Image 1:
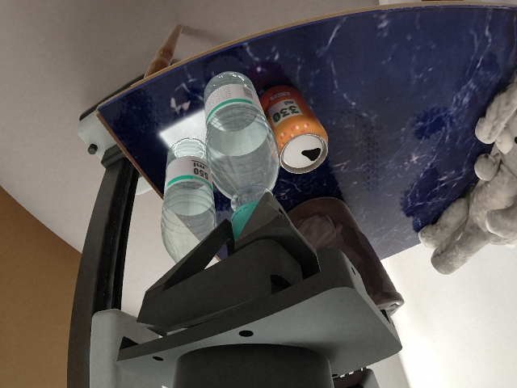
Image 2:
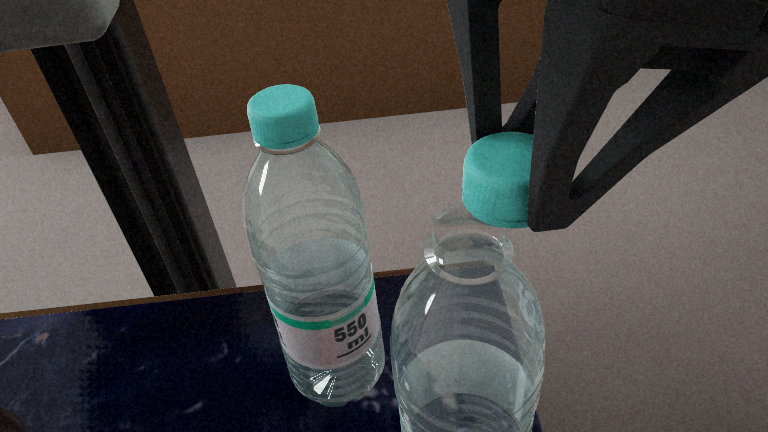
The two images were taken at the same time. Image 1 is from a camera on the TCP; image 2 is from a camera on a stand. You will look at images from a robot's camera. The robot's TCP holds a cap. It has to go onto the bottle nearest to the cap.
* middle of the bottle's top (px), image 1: [252, 202]
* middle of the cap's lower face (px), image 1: [255, 217]
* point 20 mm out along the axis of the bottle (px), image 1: [257, 223]
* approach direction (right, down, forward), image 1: [-0.18, -0.72, 0.67]
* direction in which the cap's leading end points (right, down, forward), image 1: [-0.18, -0.71, 0.68]
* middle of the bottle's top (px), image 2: [468, 249]
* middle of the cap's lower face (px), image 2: [509, 196]
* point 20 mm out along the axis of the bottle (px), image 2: [469, 207]
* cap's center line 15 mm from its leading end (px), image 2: [513, 160]
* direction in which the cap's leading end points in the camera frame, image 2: [0.07, 0.74, 0.67]
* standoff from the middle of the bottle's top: 24.2 mm
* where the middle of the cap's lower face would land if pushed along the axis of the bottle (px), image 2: [505, 248]
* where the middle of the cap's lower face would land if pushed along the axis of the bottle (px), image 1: [249, 190]

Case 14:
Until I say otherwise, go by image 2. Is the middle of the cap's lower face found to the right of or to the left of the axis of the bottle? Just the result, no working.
right

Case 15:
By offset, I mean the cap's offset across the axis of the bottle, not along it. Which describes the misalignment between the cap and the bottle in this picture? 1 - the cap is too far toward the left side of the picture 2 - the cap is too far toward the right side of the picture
2
